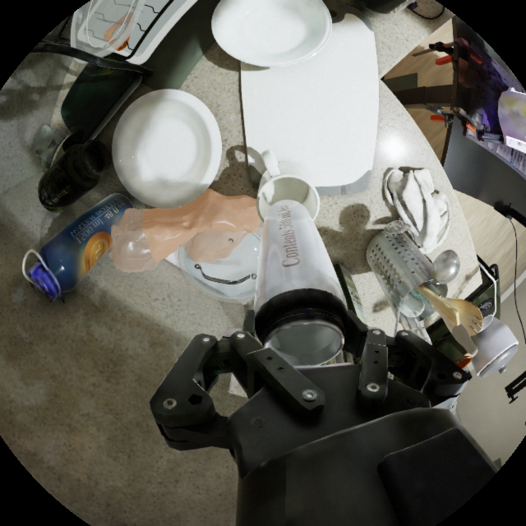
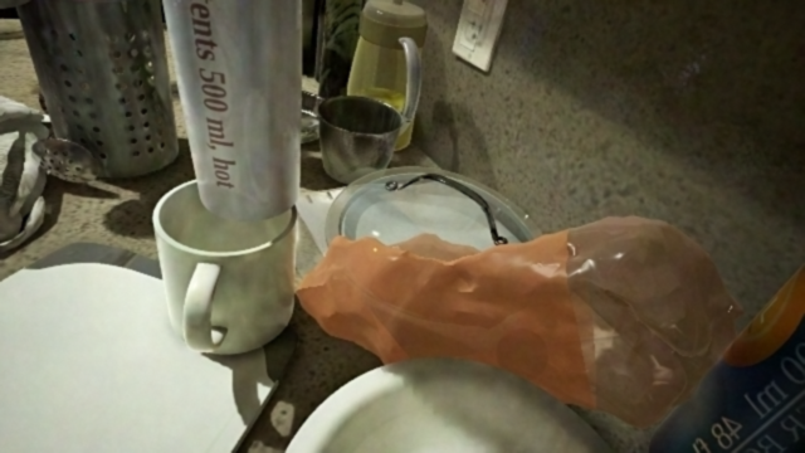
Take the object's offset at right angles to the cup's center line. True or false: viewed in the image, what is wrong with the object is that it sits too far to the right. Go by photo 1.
False
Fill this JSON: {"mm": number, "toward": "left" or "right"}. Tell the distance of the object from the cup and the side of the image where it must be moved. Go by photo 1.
{"mm": 5, "toward": "right"}
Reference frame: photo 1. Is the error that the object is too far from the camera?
Yes
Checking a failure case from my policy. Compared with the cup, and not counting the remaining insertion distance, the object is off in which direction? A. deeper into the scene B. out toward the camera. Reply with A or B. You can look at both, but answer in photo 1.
A
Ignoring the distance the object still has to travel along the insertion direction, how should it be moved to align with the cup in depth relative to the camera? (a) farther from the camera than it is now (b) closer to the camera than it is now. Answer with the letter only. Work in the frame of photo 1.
b
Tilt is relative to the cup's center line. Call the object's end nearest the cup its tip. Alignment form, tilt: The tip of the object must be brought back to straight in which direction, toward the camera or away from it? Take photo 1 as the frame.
The tip must be brought back 4° toward the camera.
